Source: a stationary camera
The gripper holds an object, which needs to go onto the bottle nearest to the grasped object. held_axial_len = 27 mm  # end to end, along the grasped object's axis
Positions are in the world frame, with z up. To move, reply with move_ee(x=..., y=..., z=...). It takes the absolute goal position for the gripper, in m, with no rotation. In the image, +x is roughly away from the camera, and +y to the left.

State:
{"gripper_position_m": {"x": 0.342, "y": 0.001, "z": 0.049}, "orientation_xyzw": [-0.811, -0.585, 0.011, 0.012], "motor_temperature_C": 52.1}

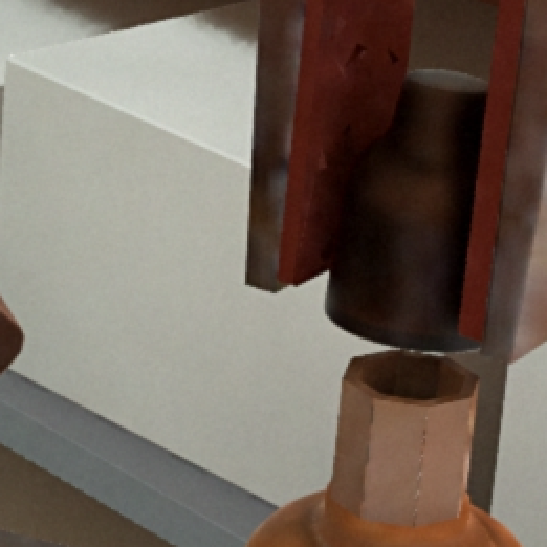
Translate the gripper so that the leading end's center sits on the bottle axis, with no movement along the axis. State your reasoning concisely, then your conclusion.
Now at {"x": 0.342, "y": 0.001, "z": 0.049}
Move by {"x": -0.003, "y": -0.001, "z": 0.000}
x: 0.342 - 0.003 = 0.339
y: 0.001 - 0.001 = 0.000
z: 0.049 + 0.000 = 0.049
Final answer: move_ee(x=0.339, y=0.000, z=0.049)
